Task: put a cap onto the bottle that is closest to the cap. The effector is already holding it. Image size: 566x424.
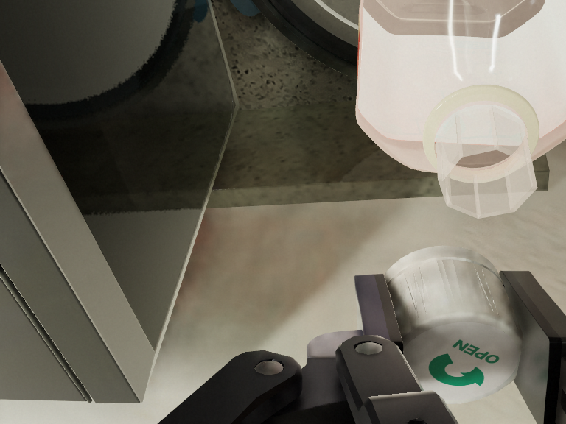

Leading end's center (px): x=437, y=293
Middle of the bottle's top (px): x=487, y=183
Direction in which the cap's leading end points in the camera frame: [0.02, -0.58, 0.81]
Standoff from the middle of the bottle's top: 26.0 mm
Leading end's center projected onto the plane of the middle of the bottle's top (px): x=434, y=221
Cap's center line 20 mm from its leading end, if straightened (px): x=439, y=359

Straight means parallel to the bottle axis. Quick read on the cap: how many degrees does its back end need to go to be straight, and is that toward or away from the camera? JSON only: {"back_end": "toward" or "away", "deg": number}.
{"back_end": "away", "deg": 6.0}

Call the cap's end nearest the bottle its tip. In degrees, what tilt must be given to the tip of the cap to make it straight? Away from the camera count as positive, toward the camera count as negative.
-6.0°

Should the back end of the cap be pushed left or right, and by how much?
Left, 8.3°

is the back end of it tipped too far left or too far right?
right

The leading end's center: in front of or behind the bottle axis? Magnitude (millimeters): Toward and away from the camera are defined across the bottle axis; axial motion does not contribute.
Behind, 12.3 mm

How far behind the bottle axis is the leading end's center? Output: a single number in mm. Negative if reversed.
12.3
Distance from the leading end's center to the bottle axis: 19.0 mm
